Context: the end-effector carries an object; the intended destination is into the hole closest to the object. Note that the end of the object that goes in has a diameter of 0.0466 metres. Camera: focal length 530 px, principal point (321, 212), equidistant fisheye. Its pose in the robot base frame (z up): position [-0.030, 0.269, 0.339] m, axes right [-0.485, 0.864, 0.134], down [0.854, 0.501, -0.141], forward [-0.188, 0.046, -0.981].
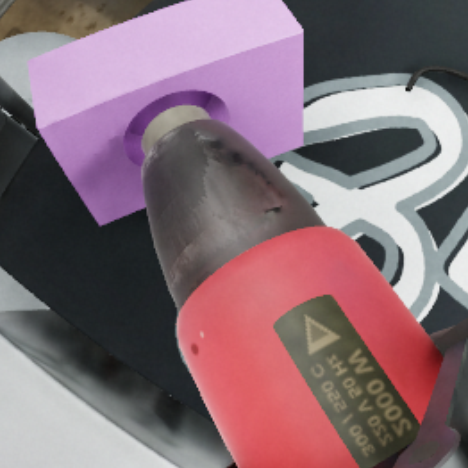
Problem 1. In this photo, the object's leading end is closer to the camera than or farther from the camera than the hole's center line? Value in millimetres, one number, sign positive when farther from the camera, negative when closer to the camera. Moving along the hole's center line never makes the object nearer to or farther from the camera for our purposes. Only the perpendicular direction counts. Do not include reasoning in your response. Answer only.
-17.3

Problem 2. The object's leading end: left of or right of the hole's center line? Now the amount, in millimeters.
left, 0.7 mm

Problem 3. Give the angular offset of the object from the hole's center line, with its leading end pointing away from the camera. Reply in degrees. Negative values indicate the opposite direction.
+1

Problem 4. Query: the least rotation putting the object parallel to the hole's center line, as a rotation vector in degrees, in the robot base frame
[0, 2, -4]

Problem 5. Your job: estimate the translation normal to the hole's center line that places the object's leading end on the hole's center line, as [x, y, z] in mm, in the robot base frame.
[3.3, 5.5, -16.1]

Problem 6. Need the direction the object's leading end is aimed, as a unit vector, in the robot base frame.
[-0.46, -0.80, -0.39]
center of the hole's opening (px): (177, 132)
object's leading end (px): (175, 132)
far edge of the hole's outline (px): (190, 163)
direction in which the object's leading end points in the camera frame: [-0.52, -0.74, 0.43]
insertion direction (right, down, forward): [-0.44, -0.79, 0.43]
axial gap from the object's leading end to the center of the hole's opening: 14.5 mm
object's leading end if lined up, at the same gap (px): (186, 155)
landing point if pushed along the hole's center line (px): (166, 110)
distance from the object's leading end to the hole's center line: 17.4 mm
